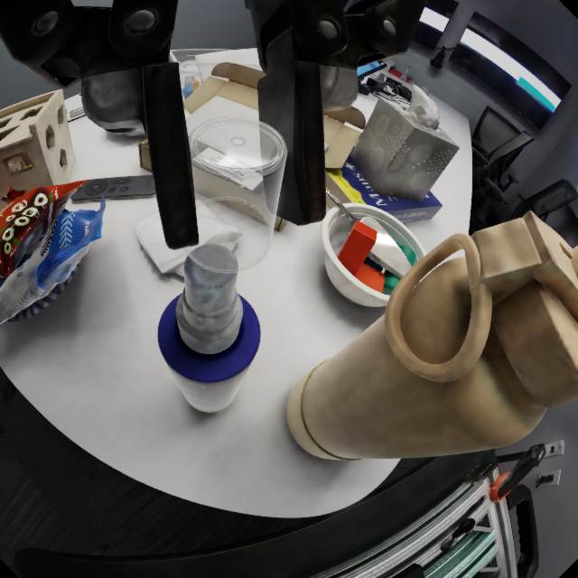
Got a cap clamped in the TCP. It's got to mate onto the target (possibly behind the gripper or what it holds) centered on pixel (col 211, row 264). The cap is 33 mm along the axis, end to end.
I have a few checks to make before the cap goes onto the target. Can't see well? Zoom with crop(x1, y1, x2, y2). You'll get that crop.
crop(60, 60, 350, 350)
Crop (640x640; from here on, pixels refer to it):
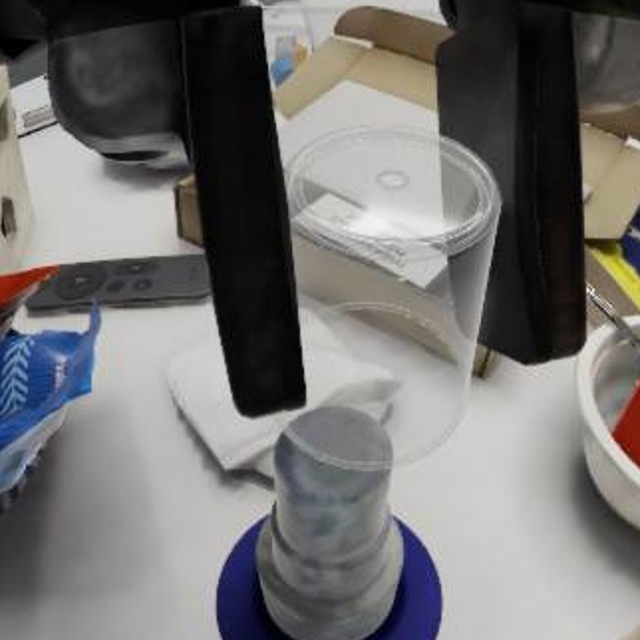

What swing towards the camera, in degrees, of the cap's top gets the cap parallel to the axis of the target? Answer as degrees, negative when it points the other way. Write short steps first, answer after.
Lower end at (368, 380)
30 mm back along its center line: (389, 202)
If it were straight, that would be at (399, 181)
The difference has a component of 19.6 px nearer to the camera
At about 4.74 px/mm, that's 19.6 / 4.74 = 4.1 mm
Its top leans asin(4.1 / 30) = 8° that way, so its lower end points further from the camera
So: -8

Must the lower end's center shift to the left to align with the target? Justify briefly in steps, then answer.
Lower end at (368, 380), target at (333, 450)
Gap along the axis ≈ 10.0 mm
Pushed straight on, it lands at (362, 426)
Its miss has a component of 27.2 px to the right
Scale that way ≈ 6.85 px/mm
Offset = 27.2 / 6.85 = 4.0 mm
So: yes

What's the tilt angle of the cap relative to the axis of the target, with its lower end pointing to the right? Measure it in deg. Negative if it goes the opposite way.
1

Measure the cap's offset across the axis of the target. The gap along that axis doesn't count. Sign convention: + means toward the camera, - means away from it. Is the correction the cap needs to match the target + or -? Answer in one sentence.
The correction is +.

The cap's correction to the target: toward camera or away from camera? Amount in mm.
Toward camera, 4.6 mm.
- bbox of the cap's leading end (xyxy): [266, 305, 468, 471]
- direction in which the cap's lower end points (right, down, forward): [-0.24, 0.40, 0.88]
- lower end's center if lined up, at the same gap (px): (335, 404)
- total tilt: 8°
